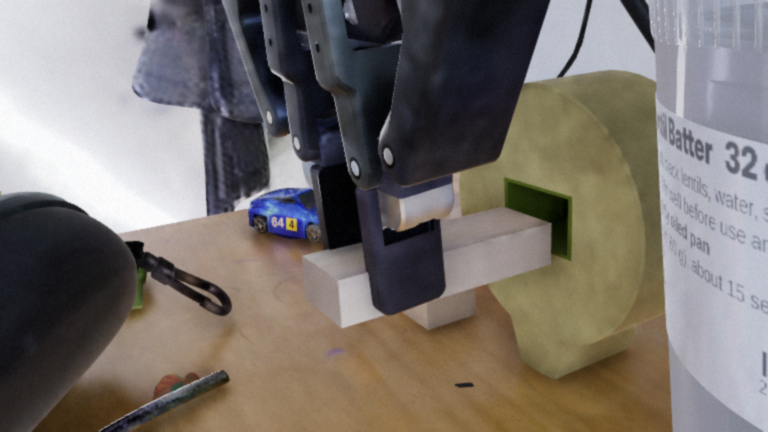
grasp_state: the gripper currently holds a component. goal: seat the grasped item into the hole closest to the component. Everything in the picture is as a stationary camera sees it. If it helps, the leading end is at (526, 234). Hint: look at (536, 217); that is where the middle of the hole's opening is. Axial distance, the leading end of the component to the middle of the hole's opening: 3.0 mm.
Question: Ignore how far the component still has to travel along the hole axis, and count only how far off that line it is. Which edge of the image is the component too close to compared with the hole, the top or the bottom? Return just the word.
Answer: bottom
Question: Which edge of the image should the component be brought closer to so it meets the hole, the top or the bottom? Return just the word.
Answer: top
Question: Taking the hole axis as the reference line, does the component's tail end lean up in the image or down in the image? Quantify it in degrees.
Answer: Up, 1°
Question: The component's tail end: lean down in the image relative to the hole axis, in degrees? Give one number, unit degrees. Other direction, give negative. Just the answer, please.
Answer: -1
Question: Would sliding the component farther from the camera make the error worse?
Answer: Yes
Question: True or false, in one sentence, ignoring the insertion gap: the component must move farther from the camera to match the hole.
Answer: False, it must not move farther from the camera.
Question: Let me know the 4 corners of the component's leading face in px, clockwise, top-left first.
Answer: (503, 206), (552, 222), (551, 264), (503, 244)
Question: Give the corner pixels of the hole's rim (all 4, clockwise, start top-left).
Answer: (507, 181), (568, 199), (567, 256), (508, 233)
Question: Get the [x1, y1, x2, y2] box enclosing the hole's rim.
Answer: [507, 181, 568, 256]
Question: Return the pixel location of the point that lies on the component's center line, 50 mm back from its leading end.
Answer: (398, 269)
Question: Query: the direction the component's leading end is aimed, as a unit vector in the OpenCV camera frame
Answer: [0.86, -0.20, 0.46]
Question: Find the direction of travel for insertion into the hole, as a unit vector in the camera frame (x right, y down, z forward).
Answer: [0.86, -0.21, 0.46]
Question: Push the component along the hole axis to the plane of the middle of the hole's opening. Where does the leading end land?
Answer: (533, 232)
